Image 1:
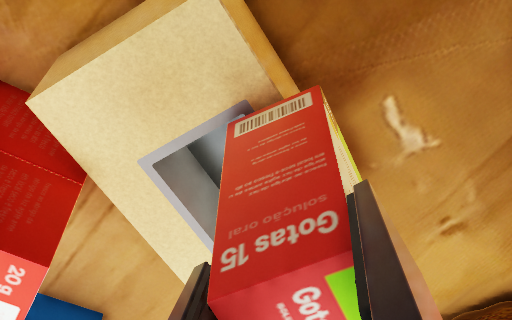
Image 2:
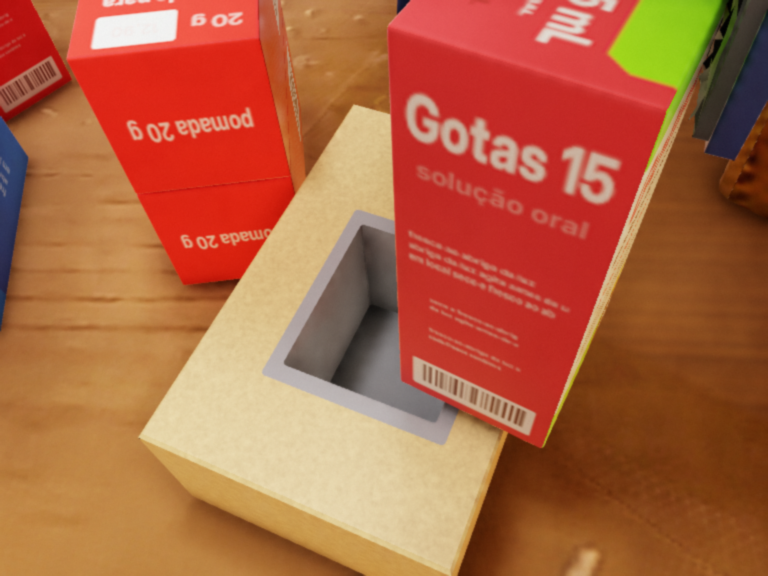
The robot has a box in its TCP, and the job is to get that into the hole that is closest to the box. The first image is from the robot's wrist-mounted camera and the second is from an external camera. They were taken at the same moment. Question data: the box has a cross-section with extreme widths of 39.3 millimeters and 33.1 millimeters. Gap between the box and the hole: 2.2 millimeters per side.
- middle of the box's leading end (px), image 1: (296, 152)
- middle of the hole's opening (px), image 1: (230, 185)
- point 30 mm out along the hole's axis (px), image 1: (230, 237)
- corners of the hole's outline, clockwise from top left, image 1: (151, 165), (243, 113), (306, 205), (219, 249)
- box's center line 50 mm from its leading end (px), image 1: (305, 238)
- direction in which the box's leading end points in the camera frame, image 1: [0.01, -0.47, 0.88]
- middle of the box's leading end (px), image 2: (506, 344)
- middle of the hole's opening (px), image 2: (395, 314)
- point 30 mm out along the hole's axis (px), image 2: (390, 237)
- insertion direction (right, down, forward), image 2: [0.04, 0.54, 0.84]
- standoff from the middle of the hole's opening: 0.24 cm
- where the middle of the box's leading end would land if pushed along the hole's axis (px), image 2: (504, 349)
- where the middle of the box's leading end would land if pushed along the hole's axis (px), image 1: (295, 148)
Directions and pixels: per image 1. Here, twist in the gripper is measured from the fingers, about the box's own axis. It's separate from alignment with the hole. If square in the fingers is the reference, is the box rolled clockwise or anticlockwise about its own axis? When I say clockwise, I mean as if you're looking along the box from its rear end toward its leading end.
clockwise
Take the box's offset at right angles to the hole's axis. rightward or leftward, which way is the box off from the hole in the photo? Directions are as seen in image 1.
rightward
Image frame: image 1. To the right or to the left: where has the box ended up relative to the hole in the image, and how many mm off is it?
To the right, 23.4 mm
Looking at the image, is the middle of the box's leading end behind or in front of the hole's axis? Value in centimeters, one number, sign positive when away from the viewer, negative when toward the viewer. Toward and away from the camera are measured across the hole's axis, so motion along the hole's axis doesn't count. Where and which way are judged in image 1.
-1.30
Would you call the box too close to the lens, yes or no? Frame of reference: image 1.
Yes
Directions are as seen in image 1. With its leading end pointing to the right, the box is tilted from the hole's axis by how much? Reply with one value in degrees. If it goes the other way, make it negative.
+2
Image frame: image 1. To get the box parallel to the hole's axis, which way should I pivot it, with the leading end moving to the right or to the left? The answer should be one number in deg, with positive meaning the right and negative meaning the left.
-2
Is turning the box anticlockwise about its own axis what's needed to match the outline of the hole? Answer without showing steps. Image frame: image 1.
yes
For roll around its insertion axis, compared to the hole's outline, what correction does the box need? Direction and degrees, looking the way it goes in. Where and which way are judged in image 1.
Counterclockwise 6°
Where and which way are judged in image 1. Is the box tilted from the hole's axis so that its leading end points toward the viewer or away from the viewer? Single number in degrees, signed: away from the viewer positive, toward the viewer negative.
+2
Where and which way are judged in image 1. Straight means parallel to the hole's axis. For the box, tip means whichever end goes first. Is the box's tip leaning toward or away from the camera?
It's leaning away from the camera.
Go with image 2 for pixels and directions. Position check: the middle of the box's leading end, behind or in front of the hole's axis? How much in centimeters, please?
in front, 0.69 cm
